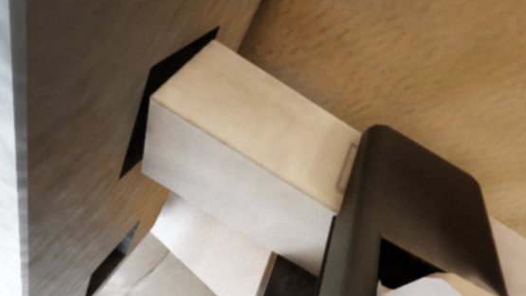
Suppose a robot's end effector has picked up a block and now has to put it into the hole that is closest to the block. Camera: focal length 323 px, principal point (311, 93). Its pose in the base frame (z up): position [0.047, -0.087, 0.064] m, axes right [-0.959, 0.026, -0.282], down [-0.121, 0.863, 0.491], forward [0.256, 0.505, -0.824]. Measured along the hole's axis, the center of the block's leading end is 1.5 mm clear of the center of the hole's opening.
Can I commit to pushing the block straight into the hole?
Not yet. Twist the block 12 deg clockwise, as seen from its tail end. Then push it straight in.
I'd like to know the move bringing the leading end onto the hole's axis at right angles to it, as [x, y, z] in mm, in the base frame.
[0.2, 0.3, -0.7]
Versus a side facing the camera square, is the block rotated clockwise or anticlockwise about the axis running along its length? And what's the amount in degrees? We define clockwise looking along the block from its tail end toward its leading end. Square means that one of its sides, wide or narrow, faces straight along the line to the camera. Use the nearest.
clockwise, 30 deg
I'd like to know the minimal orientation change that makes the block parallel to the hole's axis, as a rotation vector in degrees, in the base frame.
[1, 1, 0]
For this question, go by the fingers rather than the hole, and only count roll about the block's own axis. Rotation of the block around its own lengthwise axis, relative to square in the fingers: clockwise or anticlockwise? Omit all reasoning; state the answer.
anticlockwise
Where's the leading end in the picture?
(174, 109)
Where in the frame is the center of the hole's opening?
(169, 103)
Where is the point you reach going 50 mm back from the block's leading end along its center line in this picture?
(419, 261)
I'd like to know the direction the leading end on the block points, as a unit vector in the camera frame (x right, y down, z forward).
[-0.84, -0.54, -0.07]
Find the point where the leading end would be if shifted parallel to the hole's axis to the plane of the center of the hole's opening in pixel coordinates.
(166, 104)
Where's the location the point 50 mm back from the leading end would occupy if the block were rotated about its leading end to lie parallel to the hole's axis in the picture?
(419, 268)
